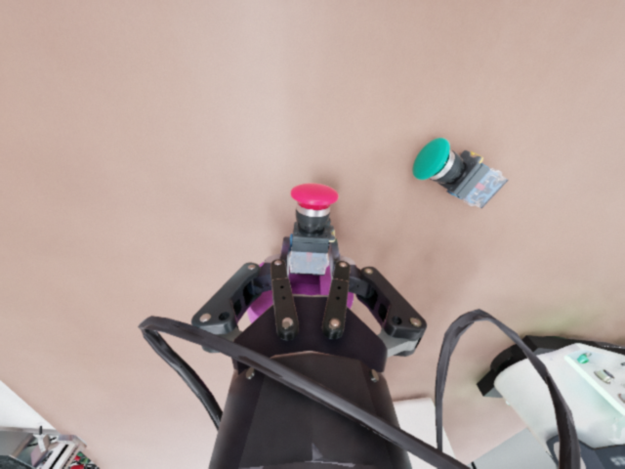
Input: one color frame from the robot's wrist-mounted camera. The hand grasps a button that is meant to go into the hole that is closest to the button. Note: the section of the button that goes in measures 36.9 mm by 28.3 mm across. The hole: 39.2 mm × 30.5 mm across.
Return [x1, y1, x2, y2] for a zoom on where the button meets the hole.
[210, 150, 410, 350]
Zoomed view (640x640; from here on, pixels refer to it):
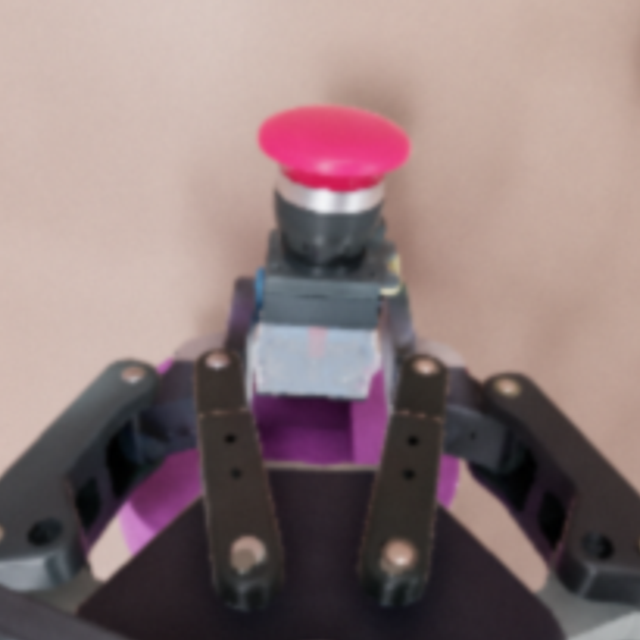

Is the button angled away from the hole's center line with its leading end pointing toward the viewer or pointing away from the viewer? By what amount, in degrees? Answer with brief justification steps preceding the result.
Leading end at (310, 371)
50 mm back along its center line: (325, 226)
If it were straight, that would be at (327, 227)
The difference has a component of 0.3 px away from the viewer
At about 1.7 px/mm, that's 0.3 / 1.7 = 0.2 mm
Its tail end leans asin(0.2 / 50) = 0° that way
=> 0°

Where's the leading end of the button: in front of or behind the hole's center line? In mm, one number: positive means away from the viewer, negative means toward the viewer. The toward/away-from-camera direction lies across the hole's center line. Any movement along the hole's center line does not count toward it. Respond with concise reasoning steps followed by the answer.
Leading end at (310, 371), hole at (290, 429)
Gap along the axis ≈ 15.7 mm
Pushed straight in, it lands at (306, 409)
Its miss has a component of 21.1 px away from the viewer
Scale that way ≈ 2.23 px/mm
Offset = 21.1 / 2.23 = 9.5 mm
=> +9.5

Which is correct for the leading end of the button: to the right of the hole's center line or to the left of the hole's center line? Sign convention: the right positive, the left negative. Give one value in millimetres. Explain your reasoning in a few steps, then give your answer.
Leading end at (310, 371), hole at (290, 429)
Gap along the axis ≈ 15.7 mm
Pushed straight in, it lands at (306, 409)
Its miss has a component of 14.2 px to the right
Scale that way ≈ 3.19 px/mm
Offset = 14.2 / 3.19 = 4.5 mm
=> +4.5

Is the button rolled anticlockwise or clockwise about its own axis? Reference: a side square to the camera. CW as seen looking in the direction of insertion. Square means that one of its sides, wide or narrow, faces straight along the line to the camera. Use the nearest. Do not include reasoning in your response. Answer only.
anticlockwise

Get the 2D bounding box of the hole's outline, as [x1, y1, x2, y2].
[220, 391, 355, 471]
